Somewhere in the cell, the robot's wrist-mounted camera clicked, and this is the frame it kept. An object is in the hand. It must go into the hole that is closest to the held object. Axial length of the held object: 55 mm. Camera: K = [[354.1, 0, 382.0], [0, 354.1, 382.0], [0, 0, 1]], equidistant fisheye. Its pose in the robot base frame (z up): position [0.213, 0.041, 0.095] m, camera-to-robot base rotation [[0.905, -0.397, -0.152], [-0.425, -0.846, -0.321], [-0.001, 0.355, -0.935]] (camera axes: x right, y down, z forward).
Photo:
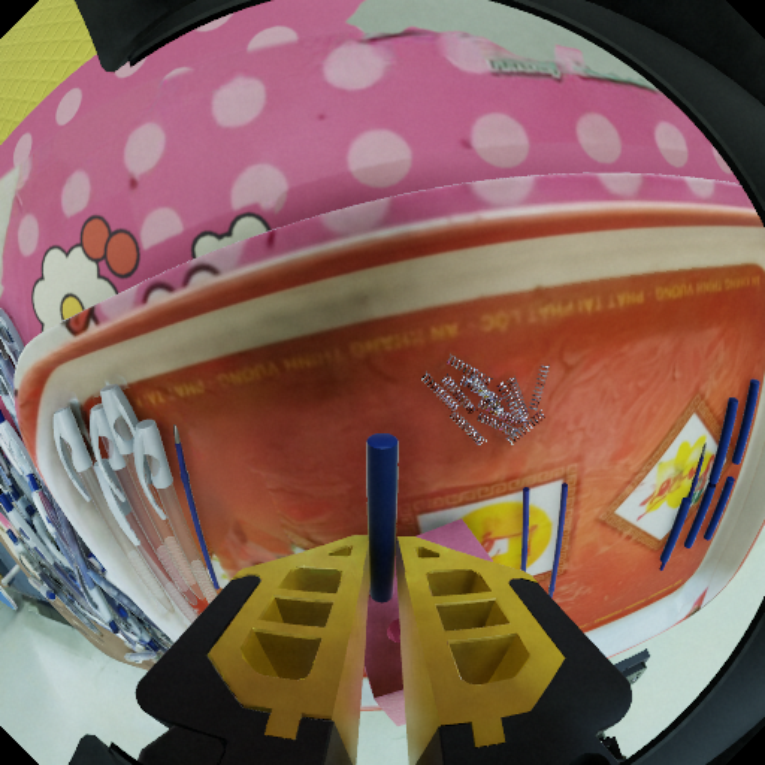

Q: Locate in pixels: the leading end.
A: (381, 594)
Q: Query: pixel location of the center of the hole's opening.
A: (402, 630)
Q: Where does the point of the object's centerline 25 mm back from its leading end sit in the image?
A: (381, 539)
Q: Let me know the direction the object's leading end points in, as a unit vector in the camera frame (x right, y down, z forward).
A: [0.00, 0.93, 0.36]
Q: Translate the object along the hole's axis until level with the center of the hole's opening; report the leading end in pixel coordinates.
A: (394, 627)
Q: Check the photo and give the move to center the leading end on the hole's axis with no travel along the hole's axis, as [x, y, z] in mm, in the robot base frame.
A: [2.5, -0.6, 1.5]
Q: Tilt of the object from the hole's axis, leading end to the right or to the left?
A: left
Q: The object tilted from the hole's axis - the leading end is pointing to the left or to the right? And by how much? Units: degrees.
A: 11 deg left
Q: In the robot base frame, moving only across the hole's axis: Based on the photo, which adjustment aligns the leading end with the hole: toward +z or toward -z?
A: +z
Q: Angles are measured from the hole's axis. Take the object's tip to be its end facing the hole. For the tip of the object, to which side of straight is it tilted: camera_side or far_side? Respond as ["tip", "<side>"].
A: ["tip", "far_side"]
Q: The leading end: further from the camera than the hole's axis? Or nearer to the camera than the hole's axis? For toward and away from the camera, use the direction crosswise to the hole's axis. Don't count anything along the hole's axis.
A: further
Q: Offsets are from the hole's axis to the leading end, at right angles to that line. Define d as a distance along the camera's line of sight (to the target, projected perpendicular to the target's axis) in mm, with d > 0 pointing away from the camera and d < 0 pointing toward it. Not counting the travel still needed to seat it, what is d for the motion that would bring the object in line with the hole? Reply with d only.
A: -2.2
